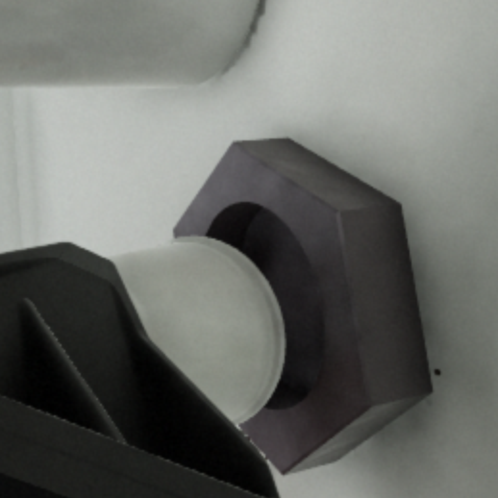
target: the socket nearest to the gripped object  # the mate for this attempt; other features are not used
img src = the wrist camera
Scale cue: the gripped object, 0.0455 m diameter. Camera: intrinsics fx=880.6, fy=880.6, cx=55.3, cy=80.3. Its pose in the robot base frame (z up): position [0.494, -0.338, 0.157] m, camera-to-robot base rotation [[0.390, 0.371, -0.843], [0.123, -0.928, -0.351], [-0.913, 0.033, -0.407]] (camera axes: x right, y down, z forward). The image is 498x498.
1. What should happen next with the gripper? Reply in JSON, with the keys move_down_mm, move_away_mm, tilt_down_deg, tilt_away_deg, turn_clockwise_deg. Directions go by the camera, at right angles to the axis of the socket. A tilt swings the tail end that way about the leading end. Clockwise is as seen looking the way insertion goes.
{"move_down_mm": -4.0, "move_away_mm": -3.7, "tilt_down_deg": -1, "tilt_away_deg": 26, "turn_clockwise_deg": 0}
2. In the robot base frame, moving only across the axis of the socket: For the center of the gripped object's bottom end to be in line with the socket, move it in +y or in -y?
+y
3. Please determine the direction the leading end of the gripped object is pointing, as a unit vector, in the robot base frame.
[-0.35, -0.28, -0.90]
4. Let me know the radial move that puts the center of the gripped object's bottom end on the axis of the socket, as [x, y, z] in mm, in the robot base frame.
[0.2, 5.5, 0.0]
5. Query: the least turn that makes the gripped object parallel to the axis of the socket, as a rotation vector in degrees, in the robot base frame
[17, -21, 0]
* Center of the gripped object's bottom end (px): [200, 330]
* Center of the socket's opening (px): [254, 303]
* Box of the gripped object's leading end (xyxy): [124, 236, 286, 428]
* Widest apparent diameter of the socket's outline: 212 px
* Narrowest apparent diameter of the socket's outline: 118 px
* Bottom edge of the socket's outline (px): [278, 410]
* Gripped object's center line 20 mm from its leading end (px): [154, 340]
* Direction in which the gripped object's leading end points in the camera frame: [0.65, 0.10, 0.75]
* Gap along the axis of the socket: 14.9 mm
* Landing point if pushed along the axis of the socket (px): [250, 321]
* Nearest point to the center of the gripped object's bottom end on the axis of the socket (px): [204, 312]
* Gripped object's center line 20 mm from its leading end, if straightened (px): [128, 342]
